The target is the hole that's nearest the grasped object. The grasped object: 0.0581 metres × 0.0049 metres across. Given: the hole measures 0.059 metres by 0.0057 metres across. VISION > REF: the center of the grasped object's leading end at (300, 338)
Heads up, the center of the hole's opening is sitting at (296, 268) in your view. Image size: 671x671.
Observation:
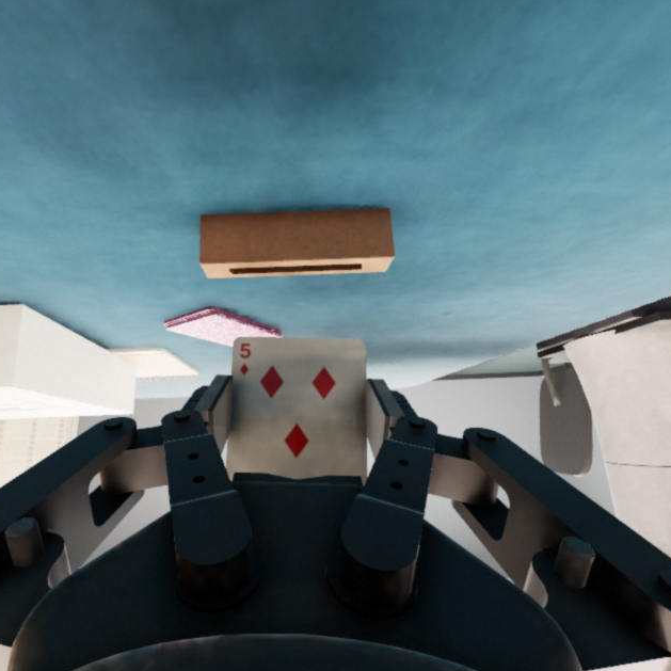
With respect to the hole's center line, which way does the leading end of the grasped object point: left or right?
Right
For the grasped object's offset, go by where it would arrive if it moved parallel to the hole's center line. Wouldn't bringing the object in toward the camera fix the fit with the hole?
Yes
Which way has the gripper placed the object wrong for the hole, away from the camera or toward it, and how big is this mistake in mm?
Away from the camera, 5.8 mm.
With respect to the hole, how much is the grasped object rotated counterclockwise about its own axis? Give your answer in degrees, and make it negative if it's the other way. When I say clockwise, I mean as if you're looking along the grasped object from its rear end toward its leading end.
+1
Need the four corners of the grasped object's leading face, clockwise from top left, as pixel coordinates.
(235, 335), (364, 338), (362, 341), (237, 338)
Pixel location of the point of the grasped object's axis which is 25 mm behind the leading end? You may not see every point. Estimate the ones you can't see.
(298, 395)
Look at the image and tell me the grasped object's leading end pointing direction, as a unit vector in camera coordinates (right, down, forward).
[0.03, -0.98, 0.20]
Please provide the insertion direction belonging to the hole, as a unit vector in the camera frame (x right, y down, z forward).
[-0.04, -0.98, 0.21]
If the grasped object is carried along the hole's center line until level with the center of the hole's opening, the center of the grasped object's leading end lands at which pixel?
(297, 274)
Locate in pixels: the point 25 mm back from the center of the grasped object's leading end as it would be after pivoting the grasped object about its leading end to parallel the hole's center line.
(302, 395)
